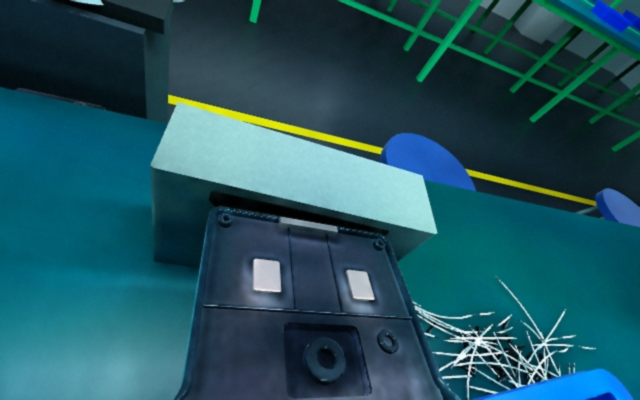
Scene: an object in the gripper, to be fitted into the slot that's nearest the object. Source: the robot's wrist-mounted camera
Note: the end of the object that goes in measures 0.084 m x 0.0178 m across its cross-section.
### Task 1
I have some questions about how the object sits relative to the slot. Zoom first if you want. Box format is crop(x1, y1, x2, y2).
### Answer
crop(100, 80, 420, 400)
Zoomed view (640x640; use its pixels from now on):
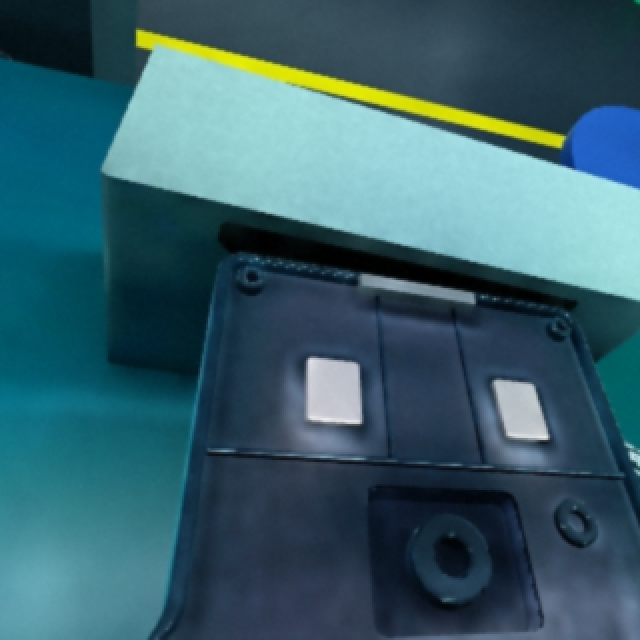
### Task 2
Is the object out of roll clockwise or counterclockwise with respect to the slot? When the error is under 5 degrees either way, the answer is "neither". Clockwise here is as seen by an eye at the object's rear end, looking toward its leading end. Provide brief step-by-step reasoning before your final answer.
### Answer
Across its leading end, its midline runs from (223, 275) to (553, 327)
Matched to the slot, that would run from (222, 277) to (554, 326)
So it's rolled about 1° clockwise
=> neither
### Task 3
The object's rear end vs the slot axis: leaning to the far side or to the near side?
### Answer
near side
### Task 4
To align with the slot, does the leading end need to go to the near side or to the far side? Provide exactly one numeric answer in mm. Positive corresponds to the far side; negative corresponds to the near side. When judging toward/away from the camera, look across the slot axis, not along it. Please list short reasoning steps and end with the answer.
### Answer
Leading end at (404, 304), slot at (404, 284)
Gap along the axis ≈ 4.3 mm
Pushed straight in, it lands at (405, 288)
Its miss has a component of 3.7 px to the far side
Scale that way ≈ 2.28 px/mm
Offset = 3.7 / 2.28 = 1.6 mm
=> -1.6
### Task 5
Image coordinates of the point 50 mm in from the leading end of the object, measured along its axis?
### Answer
(433, 521)
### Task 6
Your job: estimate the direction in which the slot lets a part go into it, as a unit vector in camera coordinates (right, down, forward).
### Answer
[0.00, -0.80, 0.59]
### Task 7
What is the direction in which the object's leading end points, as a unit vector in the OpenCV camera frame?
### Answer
[-0.14, -0.68, 0.72]
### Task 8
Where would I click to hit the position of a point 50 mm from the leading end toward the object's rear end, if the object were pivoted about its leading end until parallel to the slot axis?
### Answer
(396, 539)
